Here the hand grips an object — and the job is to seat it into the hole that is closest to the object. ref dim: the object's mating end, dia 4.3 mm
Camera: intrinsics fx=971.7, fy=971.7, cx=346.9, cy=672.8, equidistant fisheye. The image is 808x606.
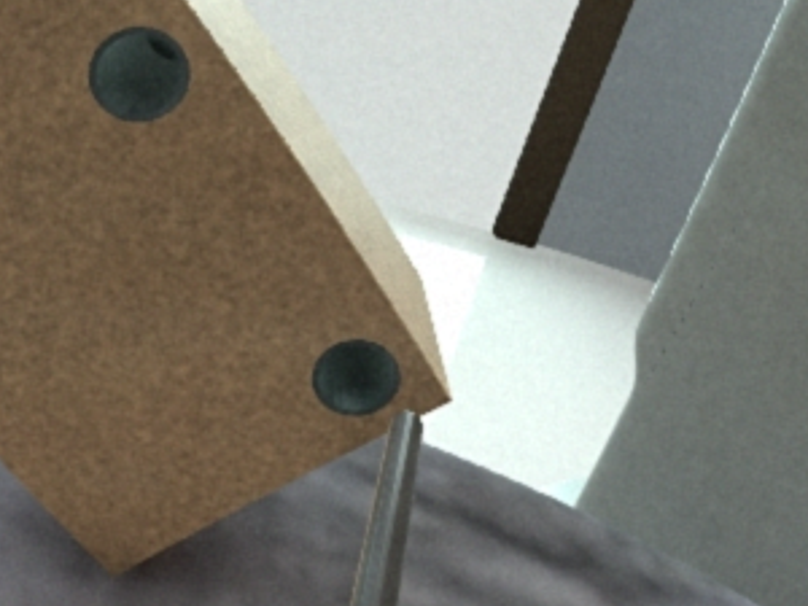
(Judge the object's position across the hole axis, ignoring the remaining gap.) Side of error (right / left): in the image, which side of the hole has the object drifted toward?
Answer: Right

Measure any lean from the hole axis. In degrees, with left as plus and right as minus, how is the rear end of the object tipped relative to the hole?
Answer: +10°

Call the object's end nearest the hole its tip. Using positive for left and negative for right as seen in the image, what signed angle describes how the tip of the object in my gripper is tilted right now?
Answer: -10°

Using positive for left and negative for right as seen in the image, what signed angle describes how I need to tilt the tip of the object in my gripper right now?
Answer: 10°

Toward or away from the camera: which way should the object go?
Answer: Away from the camera

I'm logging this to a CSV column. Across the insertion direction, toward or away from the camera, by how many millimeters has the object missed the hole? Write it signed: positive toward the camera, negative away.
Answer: 1.0

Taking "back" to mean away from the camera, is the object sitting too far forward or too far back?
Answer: too far forward
